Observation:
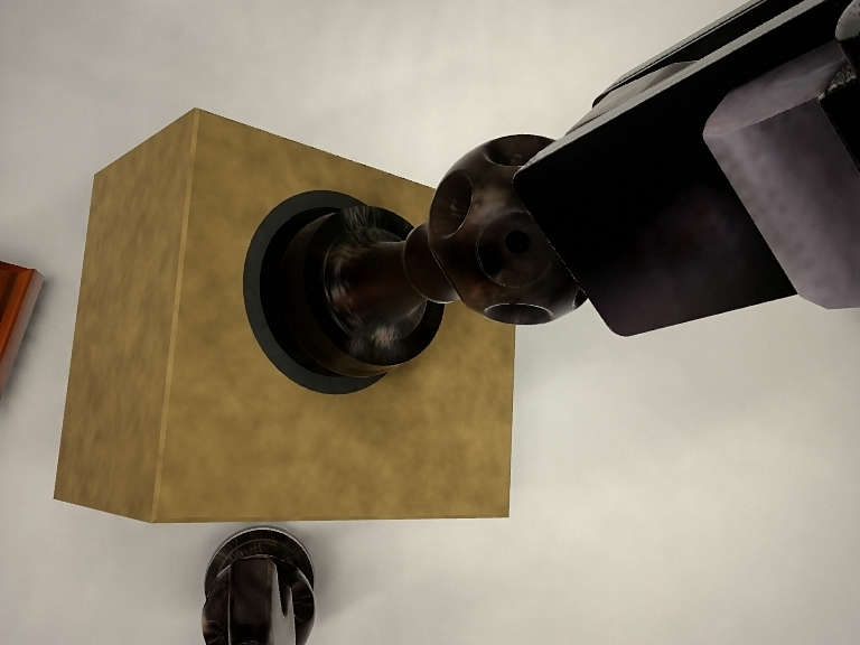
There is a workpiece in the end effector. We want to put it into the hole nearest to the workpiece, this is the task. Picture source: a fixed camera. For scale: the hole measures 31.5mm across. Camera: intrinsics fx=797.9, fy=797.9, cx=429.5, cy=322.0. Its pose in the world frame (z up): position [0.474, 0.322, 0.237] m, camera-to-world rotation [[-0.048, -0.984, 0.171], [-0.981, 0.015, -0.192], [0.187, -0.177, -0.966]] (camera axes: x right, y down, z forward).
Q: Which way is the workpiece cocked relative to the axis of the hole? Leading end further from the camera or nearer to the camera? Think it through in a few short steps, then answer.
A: Leading end at (352, 295)
30 mm back along its center line: (450, 252)
If it were straight, that would be at (467, 273)
The difference has a component of 11.1 px nearer to the camera
At about 4.71 px/mm, that's 11.1 / 4.71 = 2.4 mm
Its rear end leans asin(2.4 / 30) = 5° that way, so its leading end points further from the camera
=> Further
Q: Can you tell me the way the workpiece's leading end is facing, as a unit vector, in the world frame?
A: [-0.02, 0.41, -0.91]
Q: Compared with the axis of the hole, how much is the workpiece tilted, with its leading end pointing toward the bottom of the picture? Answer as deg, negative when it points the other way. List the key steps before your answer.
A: Leading end at (352, 295)
30 mm back along its center line: (450, 252)
If it were straight, that would be at (467, 273)
The difference has a component of 23.3 px toward the top of the picture
At about 6.59 px/mm, that's 23.3 / 6.59 = 3.5 mm
Its rear end leans asin(3.5 / 30) = 7° that way, so its leading end points toward the bottom of the picture
=> 7
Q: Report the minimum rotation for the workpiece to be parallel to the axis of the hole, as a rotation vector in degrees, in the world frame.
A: [6, -5, -2]
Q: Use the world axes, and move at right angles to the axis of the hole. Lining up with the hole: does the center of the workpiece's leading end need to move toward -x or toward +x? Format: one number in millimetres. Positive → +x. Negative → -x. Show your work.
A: Move toward the bottom of the picture ≈ -1.3 mm, along [-0.96, -0.19, -0.19]
Move further from the camera ≈ -0.8 mm, along [0.26, -0.84, -0.47]
x: -1.3 × -0.96 + -0.8 × 0.26 = 1.0 mm
=> 1.0
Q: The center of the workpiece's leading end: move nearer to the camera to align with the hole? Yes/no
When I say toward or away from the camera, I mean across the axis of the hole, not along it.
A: Yes
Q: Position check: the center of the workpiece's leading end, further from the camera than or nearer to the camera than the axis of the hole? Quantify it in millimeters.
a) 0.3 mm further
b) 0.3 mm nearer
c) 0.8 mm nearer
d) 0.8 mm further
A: d
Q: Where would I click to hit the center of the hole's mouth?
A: (335, 291)
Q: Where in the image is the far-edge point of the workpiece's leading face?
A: (417, 281)
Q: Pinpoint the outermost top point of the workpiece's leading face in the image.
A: (331, 216)
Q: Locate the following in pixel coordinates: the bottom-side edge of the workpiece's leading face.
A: (374, 375)
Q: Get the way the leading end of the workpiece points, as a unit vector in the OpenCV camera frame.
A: [-0.57, 0.19, 0.80]
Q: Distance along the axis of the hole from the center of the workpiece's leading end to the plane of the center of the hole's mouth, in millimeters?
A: 3.8 mm
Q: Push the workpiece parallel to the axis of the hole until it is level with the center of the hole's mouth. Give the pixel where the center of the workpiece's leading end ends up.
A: (340, 298)
